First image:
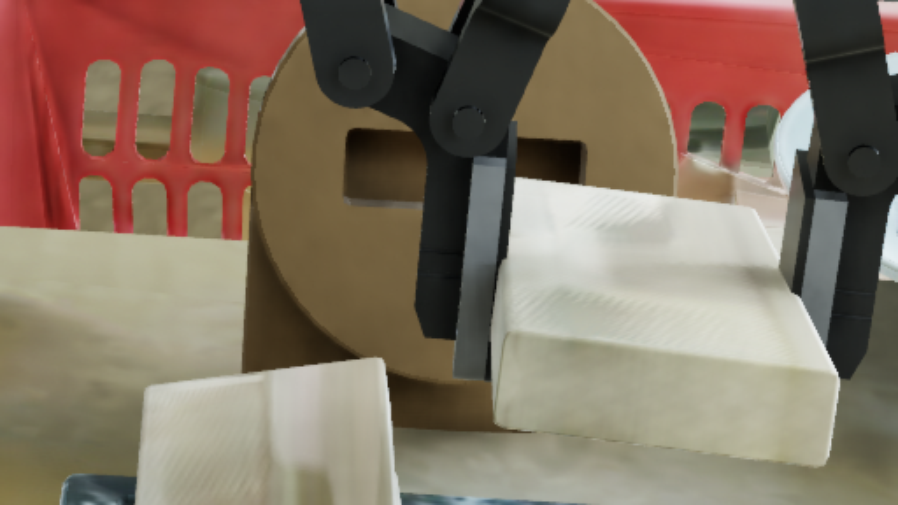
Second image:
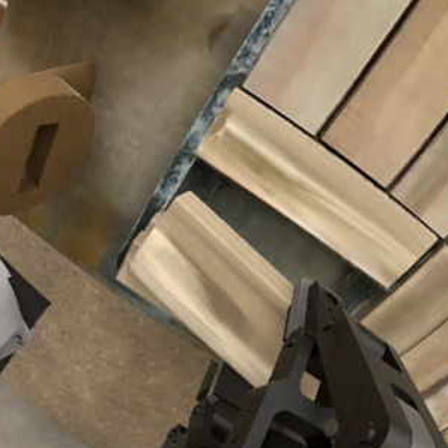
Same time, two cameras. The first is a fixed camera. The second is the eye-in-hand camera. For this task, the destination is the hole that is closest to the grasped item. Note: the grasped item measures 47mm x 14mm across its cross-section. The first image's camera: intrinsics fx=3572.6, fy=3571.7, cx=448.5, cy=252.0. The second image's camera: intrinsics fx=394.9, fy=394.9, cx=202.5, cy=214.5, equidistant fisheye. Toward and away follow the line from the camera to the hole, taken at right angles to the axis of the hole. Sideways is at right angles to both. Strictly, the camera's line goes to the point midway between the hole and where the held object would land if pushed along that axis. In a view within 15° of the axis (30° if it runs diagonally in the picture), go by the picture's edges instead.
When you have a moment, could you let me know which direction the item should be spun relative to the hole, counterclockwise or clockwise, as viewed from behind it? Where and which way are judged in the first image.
Counterclockwise

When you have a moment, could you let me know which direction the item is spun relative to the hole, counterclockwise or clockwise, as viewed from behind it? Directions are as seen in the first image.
Clockwise

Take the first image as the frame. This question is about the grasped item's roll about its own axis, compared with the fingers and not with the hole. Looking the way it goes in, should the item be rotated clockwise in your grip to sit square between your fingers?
No

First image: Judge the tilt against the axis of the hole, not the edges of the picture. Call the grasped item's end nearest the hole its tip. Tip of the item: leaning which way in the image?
Right

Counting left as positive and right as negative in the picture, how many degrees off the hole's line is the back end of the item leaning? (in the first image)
3°

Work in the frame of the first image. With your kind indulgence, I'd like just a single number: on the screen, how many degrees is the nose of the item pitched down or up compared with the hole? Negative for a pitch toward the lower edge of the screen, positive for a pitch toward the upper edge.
+3°

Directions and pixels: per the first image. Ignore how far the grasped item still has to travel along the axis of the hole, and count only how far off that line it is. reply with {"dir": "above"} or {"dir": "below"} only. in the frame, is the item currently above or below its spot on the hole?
{"dir": "below"}

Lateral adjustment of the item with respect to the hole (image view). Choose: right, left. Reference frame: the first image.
Left
